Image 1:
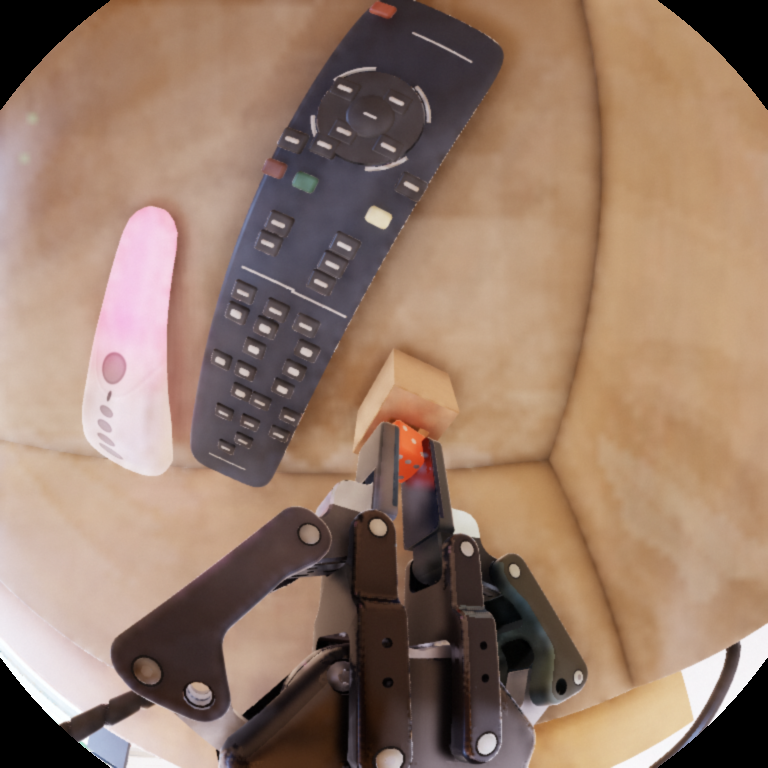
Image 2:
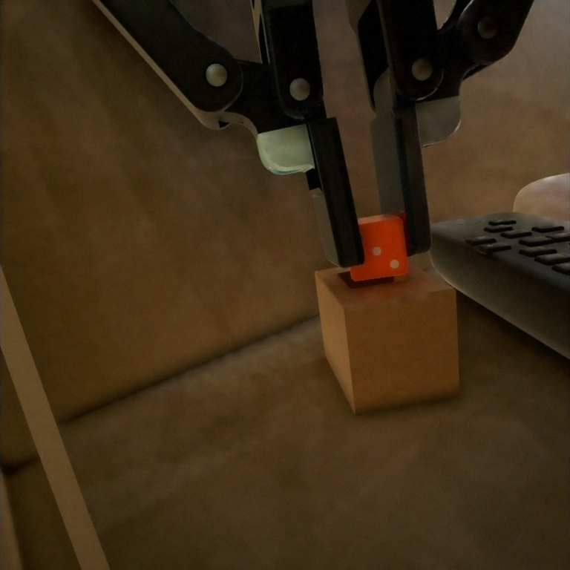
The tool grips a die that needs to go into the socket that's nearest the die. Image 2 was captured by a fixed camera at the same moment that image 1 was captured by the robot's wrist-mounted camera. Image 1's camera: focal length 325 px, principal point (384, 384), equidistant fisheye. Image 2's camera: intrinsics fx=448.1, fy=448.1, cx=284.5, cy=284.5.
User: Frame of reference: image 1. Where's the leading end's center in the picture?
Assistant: (399, 437)
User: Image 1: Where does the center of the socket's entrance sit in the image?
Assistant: (399, 439)
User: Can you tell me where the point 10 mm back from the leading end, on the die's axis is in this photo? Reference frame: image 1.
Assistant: (399, 456)
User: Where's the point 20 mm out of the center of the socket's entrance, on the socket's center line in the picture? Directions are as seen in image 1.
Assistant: (401, 476)
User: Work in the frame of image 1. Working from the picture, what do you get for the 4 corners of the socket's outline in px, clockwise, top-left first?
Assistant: (390, 416), (430, 431), (408, 460), (370, 446)
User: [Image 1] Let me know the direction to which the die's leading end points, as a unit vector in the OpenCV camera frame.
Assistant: [0.01, -0.58, 0.82]
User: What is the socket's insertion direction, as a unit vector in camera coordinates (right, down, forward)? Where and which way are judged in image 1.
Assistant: [0.01, -0.53, 0.85]
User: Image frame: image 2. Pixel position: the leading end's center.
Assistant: (378, 272)
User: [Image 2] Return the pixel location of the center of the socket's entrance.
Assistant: (372, 275)
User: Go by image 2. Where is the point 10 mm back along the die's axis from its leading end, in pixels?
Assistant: (373, 237)
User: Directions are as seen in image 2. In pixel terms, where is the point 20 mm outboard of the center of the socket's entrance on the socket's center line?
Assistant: (366, 206)
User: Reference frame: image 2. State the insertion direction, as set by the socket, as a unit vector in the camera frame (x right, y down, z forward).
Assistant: [0.14, 0.95, 0.28]
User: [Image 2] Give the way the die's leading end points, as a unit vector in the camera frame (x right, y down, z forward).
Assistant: [0.18, 0.96, 0.23]
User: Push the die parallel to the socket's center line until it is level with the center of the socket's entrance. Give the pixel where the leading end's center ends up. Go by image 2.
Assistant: (378, 276)
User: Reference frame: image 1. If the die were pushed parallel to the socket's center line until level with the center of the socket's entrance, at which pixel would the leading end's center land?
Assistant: (399, 435)
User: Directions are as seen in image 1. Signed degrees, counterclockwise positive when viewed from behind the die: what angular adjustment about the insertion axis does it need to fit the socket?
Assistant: +14.2
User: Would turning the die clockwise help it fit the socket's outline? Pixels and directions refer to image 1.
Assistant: No.
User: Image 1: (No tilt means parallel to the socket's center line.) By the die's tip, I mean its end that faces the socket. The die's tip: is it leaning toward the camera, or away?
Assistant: toward
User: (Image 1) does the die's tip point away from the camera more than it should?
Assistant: no
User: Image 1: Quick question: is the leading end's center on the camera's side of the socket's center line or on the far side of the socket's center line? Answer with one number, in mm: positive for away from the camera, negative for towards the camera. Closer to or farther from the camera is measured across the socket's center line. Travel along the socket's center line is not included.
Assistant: -2.0
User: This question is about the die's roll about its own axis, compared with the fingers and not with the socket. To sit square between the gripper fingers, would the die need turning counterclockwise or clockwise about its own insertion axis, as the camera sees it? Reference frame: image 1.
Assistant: Counterclockwise
